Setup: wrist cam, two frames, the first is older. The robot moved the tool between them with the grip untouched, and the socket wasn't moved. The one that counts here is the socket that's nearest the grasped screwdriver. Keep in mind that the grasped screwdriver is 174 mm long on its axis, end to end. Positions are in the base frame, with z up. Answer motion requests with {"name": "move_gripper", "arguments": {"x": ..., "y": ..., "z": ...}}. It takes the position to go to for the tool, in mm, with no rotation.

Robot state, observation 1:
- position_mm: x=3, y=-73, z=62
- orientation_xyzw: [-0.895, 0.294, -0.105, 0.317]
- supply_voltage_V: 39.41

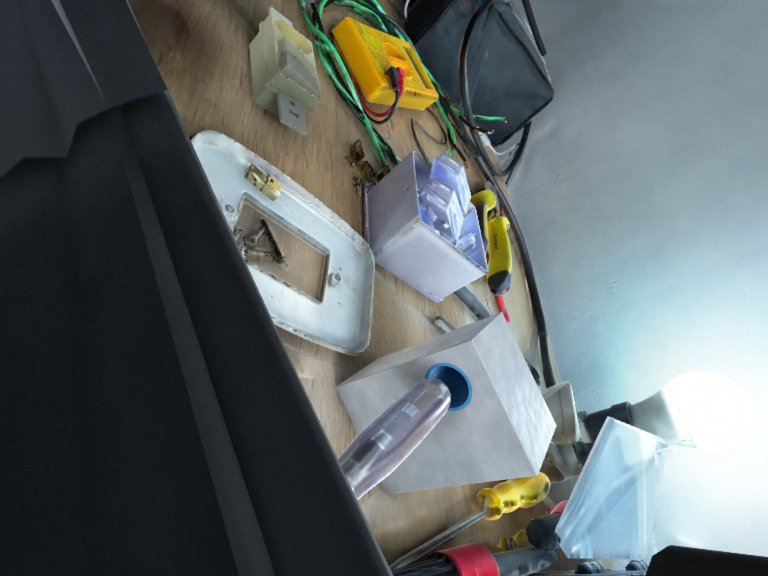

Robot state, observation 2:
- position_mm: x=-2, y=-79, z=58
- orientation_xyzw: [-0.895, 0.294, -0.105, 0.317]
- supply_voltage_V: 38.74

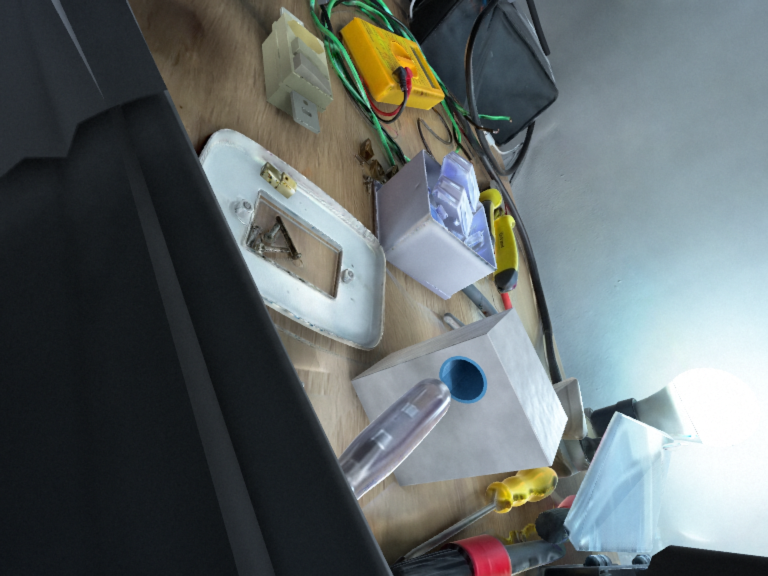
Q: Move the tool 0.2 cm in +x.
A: {"name": "move_gripper", "arguments": {"x": 0, "y": -79, "z": 58}}
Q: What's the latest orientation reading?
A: [-0.895, 0.294, -0.105, 0.317]
